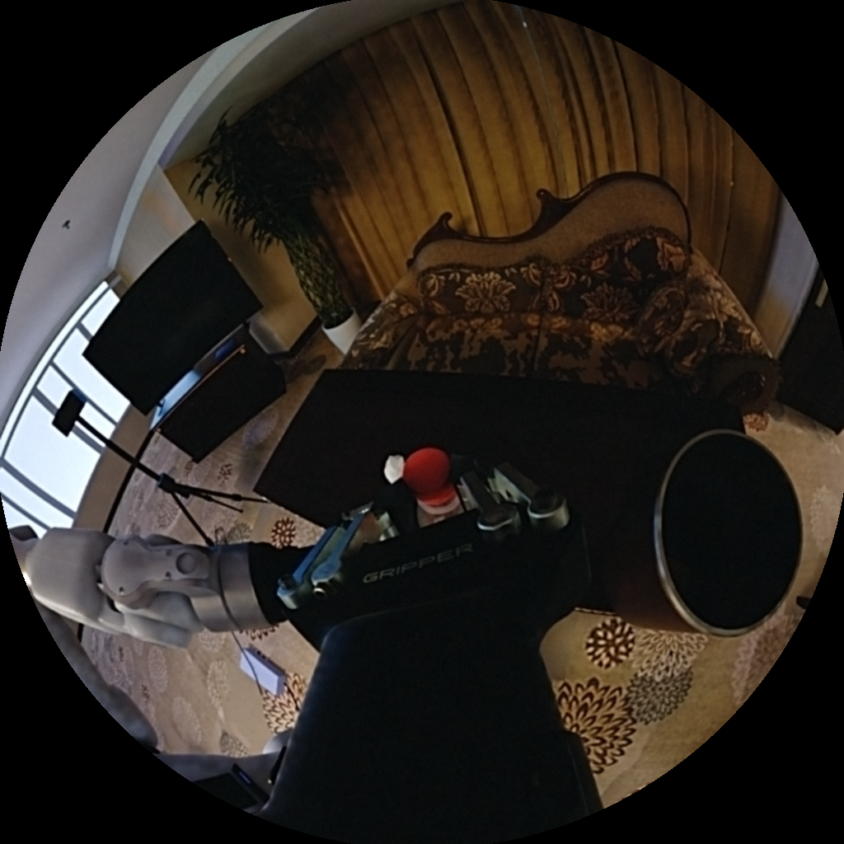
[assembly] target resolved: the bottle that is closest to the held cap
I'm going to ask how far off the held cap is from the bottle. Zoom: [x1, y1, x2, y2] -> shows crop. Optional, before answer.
[390, 430, 490, 530]
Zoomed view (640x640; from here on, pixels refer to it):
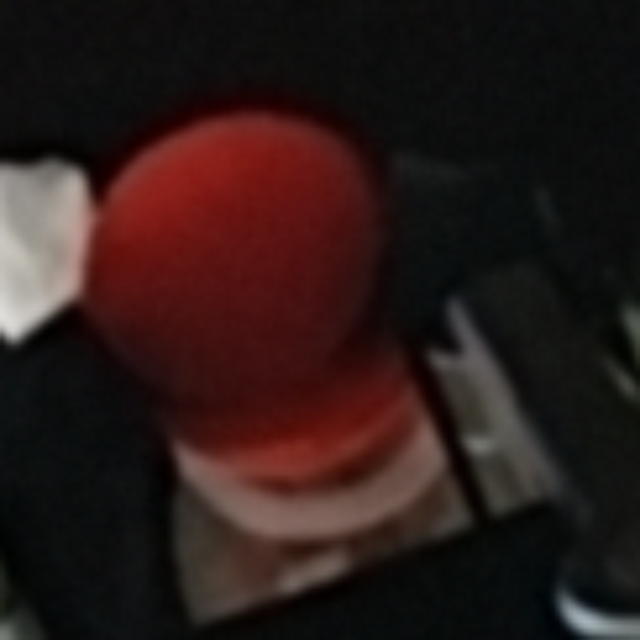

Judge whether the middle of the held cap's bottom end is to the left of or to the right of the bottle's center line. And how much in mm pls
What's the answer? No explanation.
0.3 mm right
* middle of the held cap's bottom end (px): (280,325)
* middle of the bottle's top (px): (314,382)
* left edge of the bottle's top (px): (164,402)
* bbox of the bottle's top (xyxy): [165, 240, 468, 531]
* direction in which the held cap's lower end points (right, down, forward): [0.29, 0.53, 0.80]
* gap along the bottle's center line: 13.3 mm
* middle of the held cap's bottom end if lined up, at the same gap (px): (277,330)
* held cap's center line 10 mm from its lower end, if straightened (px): (249,282)
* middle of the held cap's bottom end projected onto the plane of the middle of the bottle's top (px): (317,377)
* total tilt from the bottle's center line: 3.3°
